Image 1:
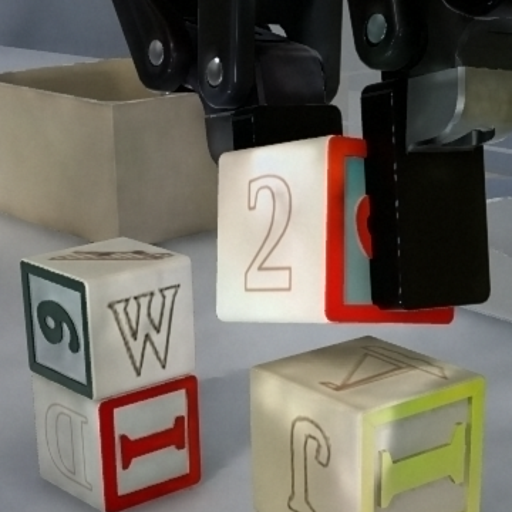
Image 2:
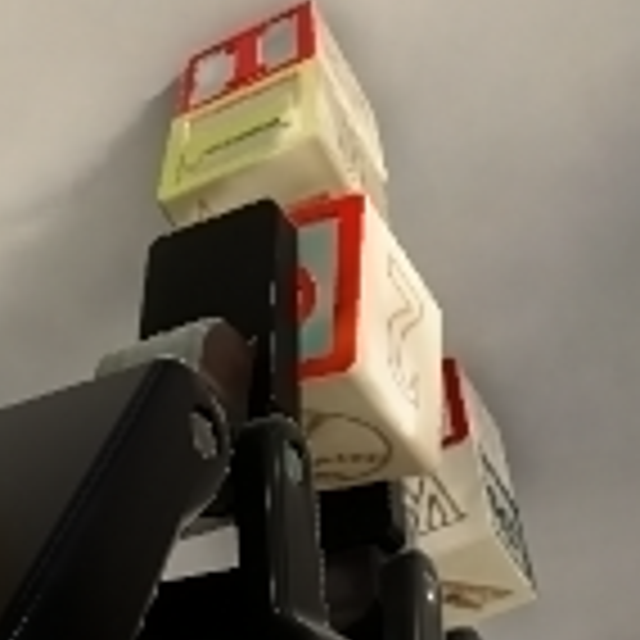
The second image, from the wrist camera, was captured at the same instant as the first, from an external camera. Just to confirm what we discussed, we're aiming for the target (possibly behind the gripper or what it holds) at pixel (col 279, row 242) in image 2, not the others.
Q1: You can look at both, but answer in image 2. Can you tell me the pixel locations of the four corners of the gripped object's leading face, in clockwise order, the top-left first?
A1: (187, 237), (365, 188), (441, 306), (278, 343)
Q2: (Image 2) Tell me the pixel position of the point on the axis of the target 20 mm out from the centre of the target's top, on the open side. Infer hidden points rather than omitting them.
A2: (279, 317)
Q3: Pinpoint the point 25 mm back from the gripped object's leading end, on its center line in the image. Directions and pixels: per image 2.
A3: (305, 412)
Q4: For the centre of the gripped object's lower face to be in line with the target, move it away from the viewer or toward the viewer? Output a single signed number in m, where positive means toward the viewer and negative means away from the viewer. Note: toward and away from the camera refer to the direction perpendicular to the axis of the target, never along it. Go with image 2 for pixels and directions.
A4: 0.000
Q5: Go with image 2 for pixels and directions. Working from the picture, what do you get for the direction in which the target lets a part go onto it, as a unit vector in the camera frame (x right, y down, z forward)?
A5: [0.03, -0.46, 0.89]
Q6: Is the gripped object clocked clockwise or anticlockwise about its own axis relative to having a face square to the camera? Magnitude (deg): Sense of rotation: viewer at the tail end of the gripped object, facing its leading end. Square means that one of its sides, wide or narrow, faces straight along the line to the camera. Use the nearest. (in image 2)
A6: Anticlockwise, 29.1°
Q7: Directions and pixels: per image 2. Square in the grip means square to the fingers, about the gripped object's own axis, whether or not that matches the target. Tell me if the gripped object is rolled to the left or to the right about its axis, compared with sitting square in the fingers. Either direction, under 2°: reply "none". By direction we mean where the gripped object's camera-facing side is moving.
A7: none
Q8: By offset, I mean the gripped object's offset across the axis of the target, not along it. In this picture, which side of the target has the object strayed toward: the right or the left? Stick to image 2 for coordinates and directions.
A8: It has strayed toward the right.
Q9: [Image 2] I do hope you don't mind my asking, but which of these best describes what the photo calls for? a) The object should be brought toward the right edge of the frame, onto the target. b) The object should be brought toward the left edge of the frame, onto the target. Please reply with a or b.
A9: b
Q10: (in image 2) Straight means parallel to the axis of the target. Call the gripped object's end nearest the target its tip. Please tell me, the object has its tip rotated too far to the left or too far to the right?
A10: Too far to the right.
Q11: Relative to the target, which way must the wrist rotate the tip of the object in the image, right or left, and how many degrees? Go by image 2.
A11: Left, 6.0 degrees
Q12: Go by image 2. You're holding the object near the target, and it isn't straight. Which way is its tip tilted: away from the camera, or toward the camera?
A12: toward
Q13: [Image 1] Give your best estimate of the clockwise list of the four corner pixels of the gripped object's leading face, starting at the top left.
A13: (214, 321), (325, 322), (455, 325), (339, 323)
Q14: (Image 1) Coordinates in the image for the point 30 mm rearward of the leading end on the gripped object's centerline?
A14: (336, 151)
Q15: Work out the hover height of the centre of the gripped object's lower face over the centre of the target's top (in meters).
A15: 0.009 m
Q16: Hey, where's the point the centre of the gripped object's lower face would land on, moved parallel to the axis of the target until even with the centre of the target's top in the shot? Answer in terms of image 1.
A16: (333, 373)
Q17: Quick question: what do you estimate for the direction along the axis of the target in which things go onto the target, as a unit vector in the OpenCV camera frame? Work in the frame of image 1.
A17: [0.04, 0.94, 0.35]
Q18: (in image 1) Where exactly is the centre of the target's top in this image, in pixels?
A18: (365, 369)
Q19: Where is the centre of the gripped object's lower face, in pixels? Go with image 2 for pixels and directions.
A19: (318, 273)
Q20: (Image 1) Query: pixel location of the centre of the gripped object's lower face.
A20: (333, 323)
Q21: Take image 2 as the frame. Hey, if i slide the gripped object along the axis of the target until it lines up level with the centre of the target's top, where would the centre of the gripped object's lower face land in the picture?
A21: (316, 239)
